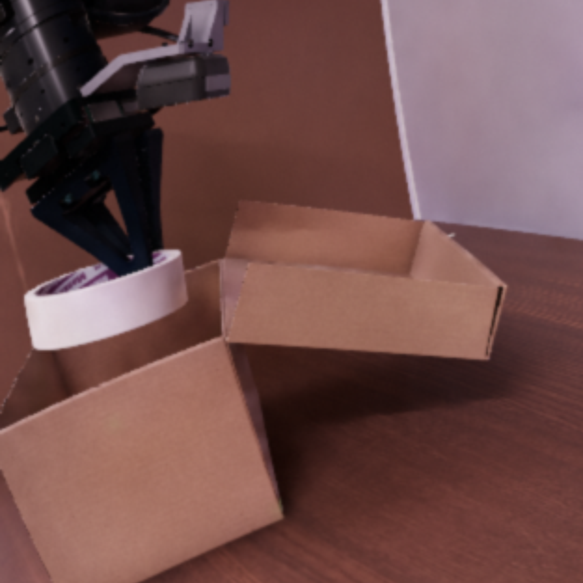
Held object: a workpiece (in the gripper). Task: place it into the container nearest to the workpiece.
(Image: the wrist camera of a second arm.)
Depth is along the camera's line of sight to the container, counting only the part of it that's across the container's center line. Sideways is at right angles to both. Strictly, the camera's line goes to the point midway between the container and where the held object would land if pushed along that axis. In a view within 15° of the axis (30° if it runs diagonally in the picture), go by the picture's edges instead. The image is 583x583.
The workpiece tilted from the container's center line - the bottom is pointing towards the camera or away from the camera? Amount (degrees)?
Towards, 2°
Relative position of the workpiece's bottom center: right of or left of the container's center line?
Left
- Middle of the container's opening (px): [117, 332]
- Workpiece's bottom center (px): [109, 320]
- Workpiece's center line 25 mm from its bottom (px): [102, 273]
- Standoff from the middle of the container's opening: 13.2 mm
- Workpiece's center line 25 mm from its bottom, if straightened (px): [96, 275]
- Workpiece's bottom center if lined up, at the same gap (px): [110, 309]
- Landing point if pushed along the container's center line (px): [117, 344]
